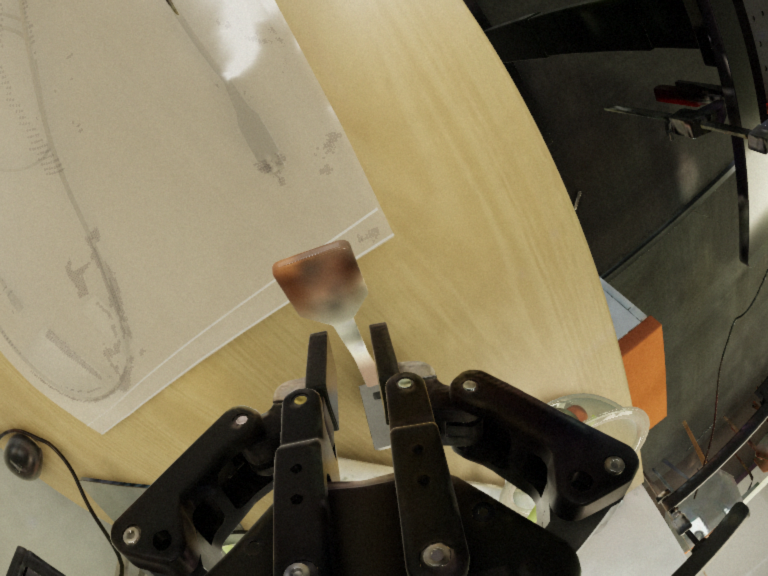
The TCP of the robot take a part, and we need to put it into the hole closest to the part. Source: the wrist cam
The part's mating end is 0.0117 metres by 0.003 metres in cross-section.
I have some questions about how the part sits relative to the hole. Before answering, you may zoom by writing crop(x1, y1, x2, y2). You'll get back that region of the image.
crop(330, 350, 430, 450)
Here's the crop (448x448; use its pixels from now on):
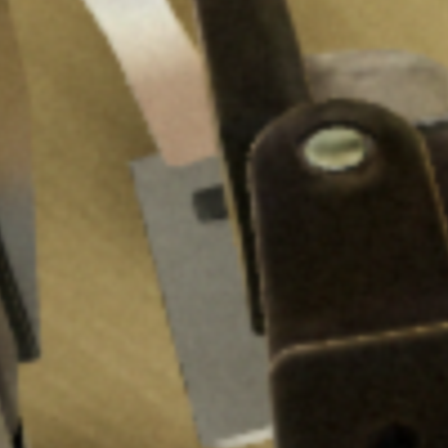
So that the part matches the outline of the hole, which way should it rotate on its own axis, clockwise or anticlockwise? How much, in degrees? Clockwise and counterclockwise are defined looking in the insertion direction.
Clockwise, 4°
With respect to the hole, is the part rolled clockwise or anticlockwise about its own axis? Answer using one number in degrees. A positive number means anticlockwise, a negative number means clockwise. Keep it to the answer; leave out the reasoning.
4
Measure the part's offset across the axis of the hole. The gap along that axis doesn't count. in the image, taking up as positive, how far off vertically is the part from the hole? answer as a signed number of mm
-1.5 mm
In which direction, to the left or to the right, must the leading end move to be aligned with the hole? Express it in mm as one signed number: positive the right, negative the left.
-1.5
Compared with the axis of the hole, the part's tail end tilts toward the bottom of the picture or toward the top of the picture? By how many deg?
Up, 1°
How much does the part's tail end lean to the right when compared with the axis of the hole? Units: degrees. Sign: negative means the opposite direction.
0
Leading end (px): (207, 147)
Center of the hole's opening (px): (236, 197)
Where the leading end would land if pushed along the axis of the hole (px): (245, 206)
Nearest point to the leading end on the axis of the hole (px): (196, 137)
